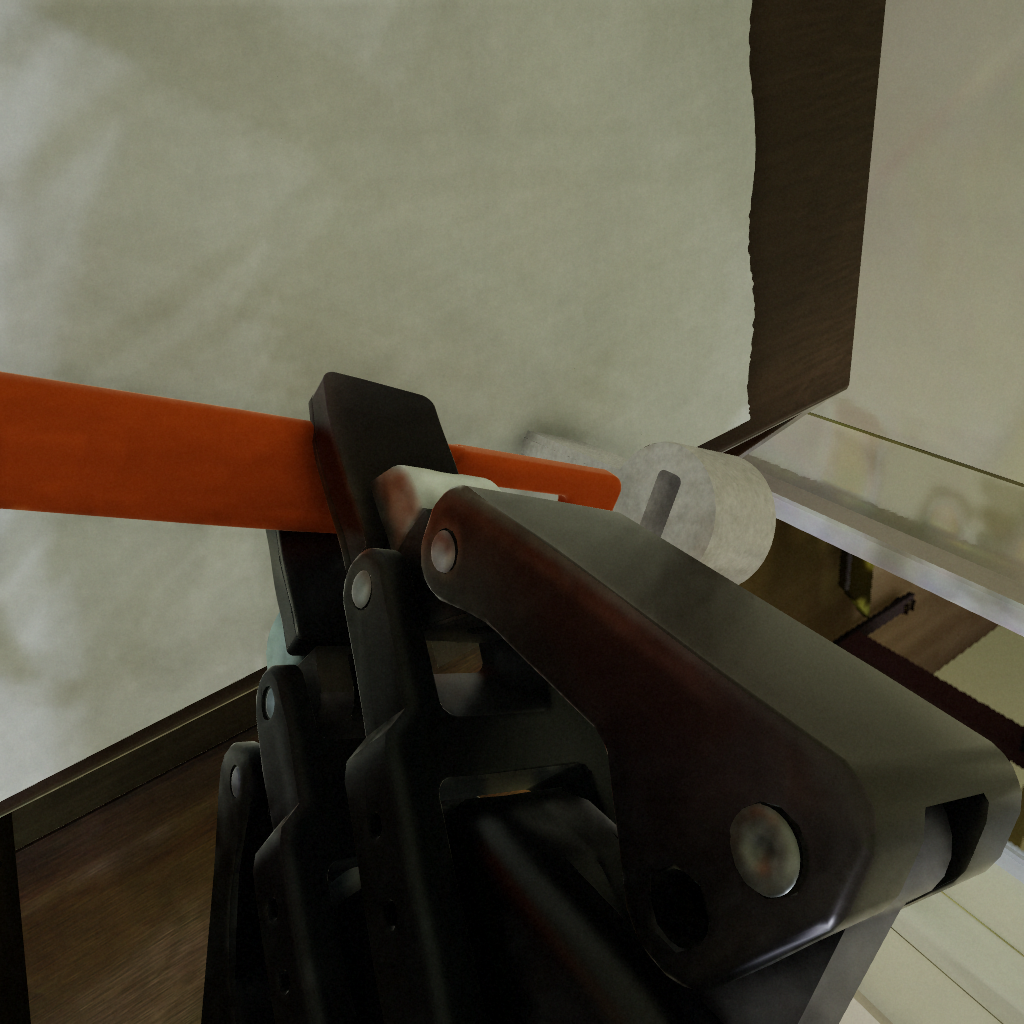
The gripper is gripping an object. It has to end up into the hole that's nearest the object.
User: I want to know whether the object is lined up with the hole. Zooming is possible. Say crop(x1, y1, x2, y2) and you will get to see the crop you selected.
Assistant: crop(540, 430, 730, 620)
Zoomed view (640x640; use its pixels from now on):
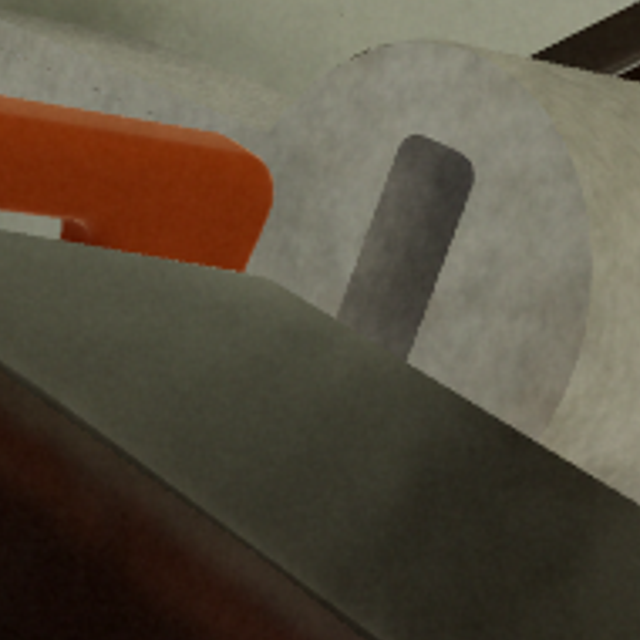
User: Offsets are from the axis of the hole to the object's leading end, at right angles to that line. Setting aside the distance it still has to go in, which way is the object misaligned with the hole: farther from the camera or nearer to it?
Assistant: Nearer
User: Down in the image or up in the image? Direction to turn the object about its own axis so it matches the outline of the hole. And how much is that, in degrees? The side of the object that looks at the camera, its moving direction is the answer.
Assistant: 5.3 degrees up
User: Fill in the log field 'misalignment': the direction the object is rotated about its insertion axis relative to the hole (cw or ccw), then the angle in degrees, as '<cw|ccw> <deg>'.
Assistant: cw 5.3
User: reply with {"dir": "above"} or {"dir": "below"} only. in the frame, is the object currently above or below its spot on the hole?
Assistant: {"dir": "below"}
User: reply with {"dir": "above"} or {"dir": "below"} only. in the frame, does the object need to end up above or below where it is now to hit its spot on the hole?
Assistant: {"dir": "above"}
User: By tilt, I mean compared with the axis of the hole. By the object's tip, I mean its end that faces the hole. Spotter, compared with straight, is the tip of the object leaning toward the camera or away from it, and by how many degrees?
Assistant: Away from the camera, 2.9°
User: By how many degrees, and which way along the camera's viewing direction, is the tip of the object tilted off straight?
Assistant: 2.9° away from the camera
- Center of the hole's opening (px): (391, 283)
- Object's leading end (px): (215, 278)
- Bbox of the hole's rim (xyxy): [307, 126, 481, 439]
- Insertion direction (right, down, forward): [0.78, 0.09, 0.62]
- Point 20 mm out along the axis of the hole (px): (204, 258)
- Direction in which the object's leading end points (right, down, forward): [0.75, 0.07, 0.65]
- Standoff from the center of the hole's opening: 21 mm
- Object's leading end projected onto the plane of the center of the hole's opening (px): (415, 303)
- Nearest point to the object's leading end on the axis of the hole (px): (192, 256)
